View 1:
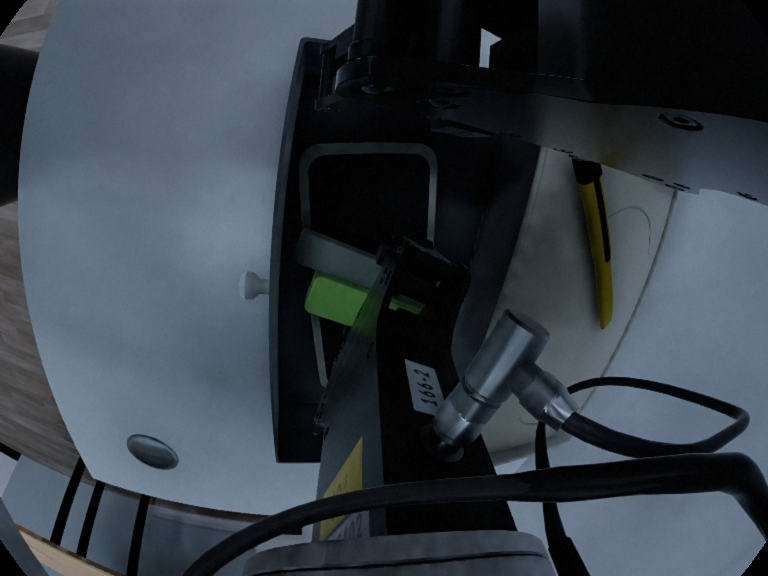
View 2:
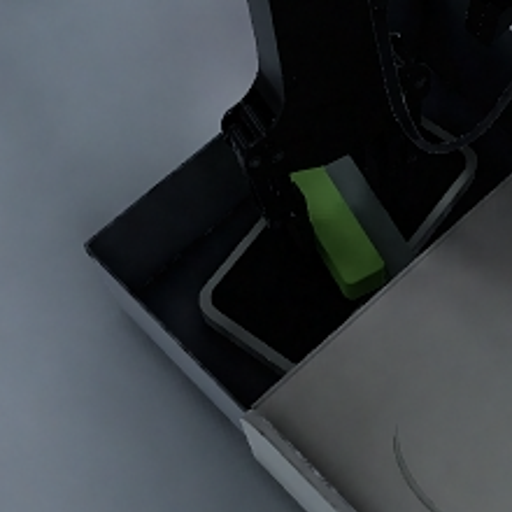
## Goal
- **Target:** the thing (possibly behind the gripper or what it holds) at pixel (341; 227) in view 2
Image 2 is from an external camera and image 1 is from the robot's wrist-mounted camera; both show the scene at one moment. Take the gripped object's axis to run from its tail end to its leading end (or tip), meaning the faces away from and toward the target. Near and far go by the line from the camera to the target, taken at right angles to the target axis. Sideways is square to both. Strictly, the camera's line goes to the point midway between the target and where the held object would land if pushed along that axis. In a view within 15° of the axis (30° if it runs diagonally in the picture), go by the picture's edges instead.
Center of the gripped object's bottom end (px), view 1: (376, 291)
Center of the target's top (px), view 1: (372, 284)
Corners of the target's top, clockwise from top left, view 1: (296, 144), (439, 143), (423, 377), (321, 393)
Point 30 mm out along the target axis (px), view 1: (384, 309)
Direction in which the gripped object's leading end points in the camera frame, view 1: [-0.15, -0.40, 0.90]
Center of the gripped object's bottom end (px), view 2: (341, 221)
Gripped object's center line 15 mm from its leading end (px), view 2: (340, 202)
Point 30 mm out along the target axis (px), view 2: (342, 193)
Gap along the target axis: 7.4 mm
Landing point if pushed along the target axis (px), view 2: (341, 229)
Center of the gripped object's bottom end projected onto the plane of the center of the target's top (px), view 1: (373, 285)
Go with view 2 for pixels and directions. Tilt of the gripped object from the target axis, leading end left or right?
Right
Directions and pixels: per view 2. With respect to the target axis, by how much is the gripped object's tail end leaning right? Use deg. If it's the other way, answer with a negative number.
-3.2
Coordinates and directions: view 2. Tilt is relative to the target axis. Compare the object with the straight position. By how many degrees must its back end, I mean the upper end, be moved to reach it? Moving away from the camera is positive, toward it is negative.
-4.3°
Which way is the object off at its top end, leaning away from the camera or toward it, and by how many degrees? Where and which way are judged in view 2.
Away from the camera, 4.3°
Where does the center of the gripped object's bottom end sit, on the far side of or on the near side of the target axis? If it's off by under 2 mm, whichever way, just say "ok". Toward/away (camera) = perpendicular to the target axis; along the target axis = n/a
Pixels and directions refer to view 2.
ok
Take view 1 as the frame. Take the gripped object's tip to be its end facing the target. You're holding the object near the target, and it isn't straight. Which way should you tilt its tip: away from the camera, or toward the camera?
toward
